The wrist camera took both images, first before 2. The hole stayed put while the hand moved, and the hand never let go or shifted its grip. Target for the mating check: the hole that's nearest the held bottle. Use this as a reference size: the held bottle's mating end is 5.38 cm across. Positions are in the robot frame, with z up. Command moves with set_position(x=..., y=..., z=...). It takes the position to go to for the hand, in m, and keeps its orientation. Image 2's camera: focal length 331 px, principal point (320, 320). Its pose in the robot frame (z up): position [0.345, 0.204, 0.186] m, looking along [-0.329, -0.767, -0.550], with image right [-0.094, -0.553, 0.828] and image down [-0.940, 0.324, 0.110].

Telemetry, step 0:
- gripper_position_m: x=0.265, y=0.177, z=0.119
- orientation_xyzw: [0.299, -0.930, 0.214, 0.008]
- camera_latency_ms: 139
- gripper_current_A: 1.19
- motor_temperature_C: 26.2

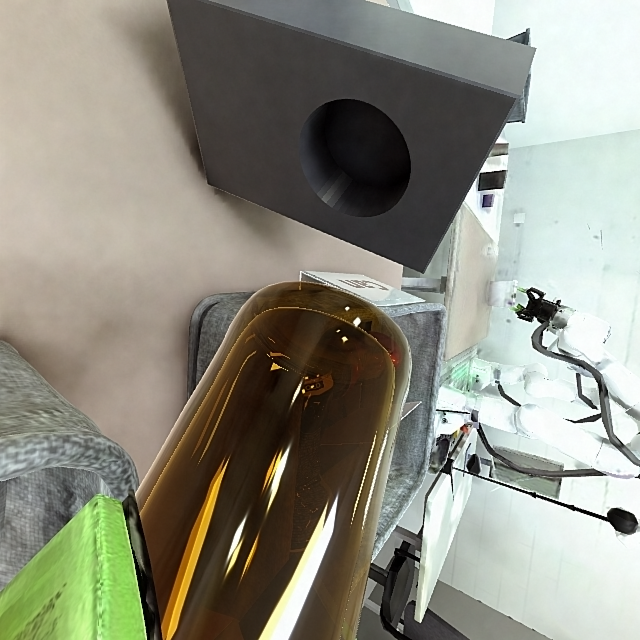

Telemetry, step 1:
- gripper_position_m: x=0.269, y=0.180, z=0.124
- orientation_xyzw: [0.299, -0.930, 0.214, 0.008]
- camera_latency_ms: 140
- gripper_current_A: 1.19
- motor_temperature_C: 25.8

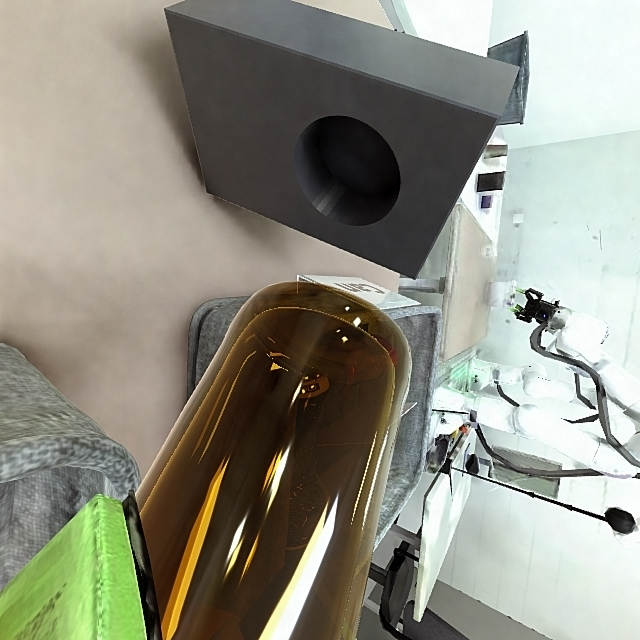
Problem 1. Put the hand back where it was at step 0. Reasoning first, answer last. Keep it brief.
Now at x=0.269, y=0.180, z=0.124
Move by x=-0.004, y=-0.003, z=-0.005
x: 0.269 - 0.004 = 0.265
y: 0.180 - 0.003 = 0.177
z: 0.124 - 0.005 = 0.119
So: set_position(x=0.265, y=0.177, z=0.119)

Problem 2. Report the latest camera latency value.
140 ms
